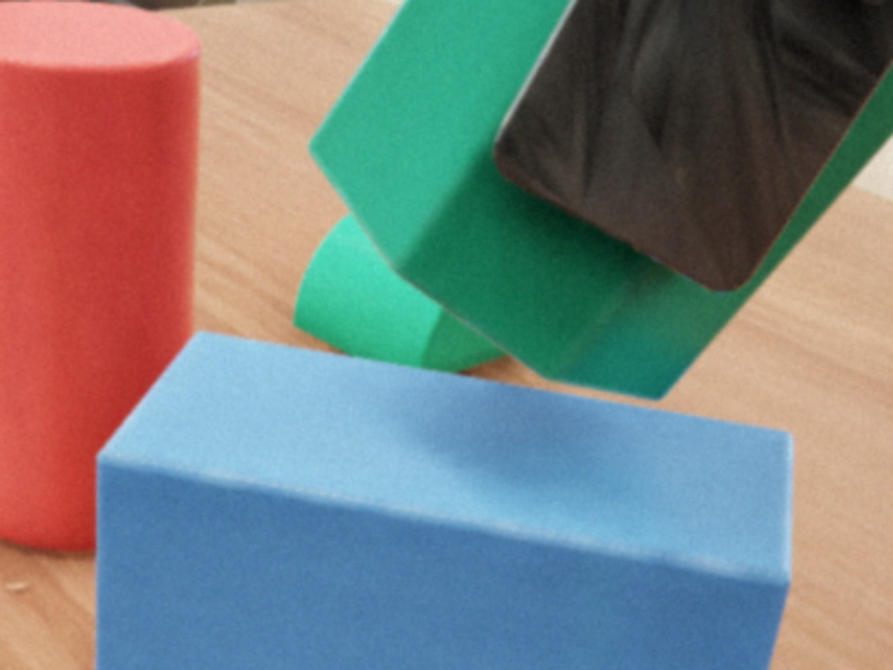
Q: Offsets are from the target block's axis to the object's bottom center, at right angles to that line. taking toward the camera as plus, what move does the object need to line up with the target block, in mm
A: +7 mm
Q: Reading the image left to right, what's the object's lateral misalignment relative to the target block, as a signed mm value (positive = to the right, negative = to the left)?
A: +1 mm
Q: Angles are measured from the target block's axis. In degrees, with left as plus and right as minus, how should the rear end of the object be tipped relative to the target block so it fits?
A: +29°
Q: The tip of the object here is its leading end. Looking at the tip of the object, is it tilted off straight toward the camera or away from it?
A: Away
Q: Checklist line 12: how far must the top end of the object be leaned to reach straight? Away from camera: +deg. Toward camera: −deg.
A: 2°
